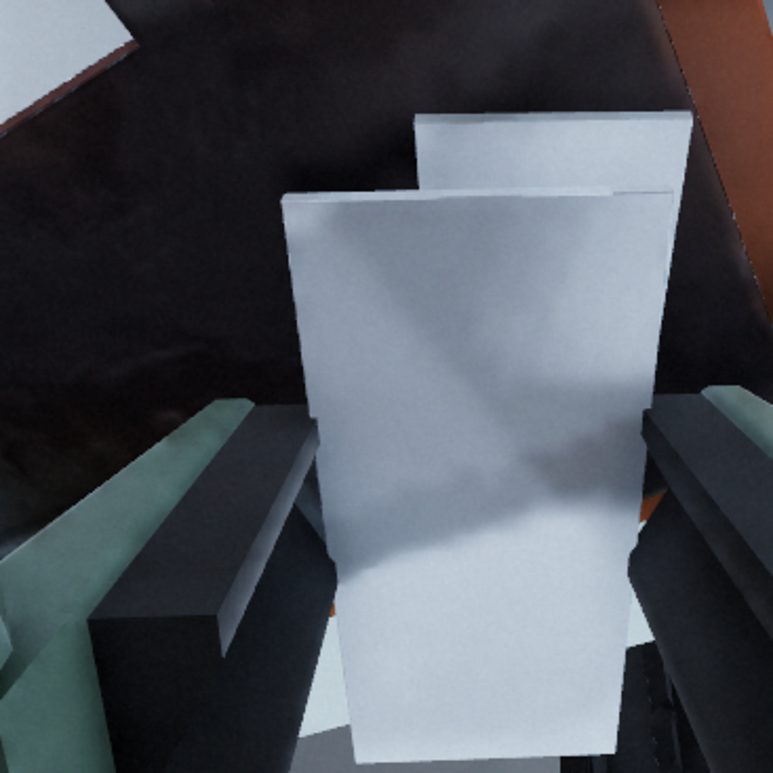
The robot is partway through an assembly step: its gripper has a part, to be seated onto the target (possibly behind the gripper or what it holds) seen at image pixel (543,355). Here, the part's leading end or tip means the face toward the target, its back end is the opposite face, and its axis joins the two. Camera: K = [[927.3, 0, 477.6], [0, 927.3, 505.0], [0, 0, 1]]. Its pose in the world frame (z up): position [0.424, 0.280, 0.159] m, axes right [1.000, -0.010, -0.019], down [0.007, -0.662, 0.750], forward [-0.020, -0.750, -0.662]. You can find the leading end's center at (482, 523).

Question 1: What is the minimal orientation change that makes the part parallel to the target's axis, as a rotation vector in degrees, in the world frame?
[14, -3, 0]
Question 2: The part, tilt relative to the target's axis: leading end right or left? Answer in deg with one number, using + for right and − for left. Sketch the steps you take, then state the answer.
Leading end at (482, 523)
10 mm back along its center line: (485, 579)
If it were straight, that would be at (480, 595)
The difference has a component of 6.1 px right
At about 9.44 px/mm, that's 6.1 / 9.44 = 0.6 mm
Its back end leans asin(0.6 / 10) = 3° that way, so its leading end points left
Answer: -3
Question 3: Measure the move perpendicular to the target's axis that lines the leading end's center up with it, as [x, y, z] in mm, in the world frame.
[8.8, -12.4, 0.0]
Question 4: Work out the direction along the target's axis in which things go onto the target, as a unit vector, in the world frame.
[0.00, 0.00, -1.00]
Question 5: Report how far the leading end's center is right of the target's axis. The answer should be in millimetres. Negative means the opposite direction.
-8.4
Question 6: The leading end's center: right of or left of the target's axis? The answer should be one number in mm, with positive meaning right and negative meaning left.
-8.4
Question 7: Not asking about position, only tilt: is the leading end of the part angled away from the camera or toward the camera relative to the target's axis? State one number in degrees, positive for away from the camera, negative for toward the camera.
14
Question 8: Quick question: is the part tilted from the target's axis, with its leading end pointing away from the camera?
Yes
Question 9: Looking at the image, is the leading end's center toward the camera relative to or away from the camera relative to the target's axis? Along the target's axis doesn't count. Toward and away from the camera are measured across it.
Toward
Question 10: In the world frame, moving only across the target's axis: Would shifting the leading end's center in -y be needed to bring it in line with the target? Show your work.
Move right ≈ 8.4 mm, along [1.00, 0.03, 0.00]
Move away from the camera ≈ 12.7 mm, along [0.03, -1.00, 0.00]
y: 8.4 × 0.03 + 12.7 × -1.0 = -12.4 mm
Answer: Yes
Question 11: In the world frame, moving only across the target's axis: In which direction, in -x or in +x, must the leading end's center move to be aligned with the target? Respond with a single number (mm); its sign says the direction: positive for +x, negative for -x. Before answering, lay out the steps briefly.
Move right ≈ 8.4 mm, along [1.00, 0.03, 0.00]
Move away from the camera ≈ 12.7 mm, along [0.03, -1.00, 0.00]
x: 8.4 × 1.0 + 12.7 × 0.03 = 8.8 mm
Answer: 8.8
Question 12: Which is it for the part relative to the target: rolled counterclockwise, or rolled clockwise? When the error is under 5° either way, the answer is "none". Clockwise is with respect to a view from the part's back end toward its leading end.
none
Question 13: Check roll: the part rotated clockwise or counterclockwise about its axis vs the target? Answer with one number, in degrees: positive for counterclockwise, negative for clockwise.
-1
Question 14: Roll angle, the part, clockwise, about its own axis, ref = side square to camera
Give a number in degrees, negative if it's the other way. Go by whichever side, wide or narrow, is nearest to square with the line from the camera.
3
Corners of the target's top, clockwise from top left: (410, 120), (696, 116), (633, 513), (441, 513)
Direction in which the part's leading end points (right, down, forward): [-0.04, -0.57, 0.82]
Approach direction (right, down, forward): [0.02, -0.75, 0.66]
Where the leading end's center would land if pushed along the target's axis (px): (487, 288)
